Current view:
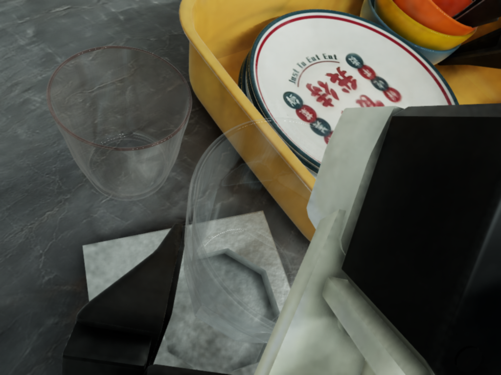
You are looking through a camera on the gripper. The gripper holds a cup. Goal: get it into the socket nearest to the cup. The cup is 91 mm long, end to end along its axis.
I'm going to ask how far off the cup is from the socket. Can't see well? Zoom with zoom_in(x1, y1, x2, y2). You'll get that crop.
zoom_in(70, 115, 330, 375)
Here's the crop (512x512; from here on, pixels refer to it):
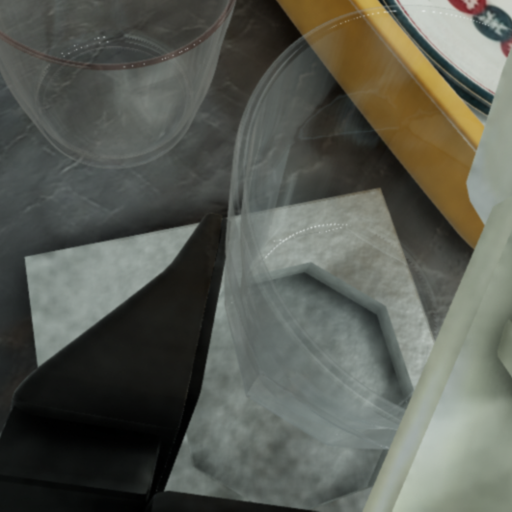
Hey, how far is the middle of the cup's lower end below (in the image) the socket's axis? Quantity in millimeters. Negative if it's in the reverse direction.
-13
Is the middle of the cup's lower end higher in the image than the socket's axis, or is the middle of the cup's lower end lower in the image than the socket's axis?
higher
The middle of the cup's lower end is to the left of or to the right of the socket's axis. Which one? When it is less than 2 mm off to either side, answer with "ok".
right
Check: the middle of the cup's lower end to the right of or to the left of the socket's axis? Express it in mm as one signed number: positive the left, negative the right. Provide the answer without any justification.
-8
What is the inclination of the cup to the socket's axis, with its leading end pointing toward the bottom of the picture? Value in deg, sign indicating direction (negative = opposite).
1
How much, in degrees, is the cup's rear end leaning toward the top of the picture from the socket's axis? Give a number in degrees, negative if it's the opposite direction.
1
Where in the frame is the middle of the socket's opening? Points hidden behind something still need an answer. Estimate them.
x=297, y=379
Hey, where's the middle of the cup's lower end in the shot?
x=334, y=325
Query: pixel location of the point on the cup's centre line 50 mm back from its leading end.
x=393, y=267
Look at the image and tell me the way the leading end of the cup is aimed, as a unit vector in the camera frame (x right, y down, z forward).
[-0.29, 0.49, 0.82]
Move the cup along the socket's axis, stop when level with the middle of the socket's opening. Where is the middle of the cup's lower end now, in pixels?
x=326, y=334
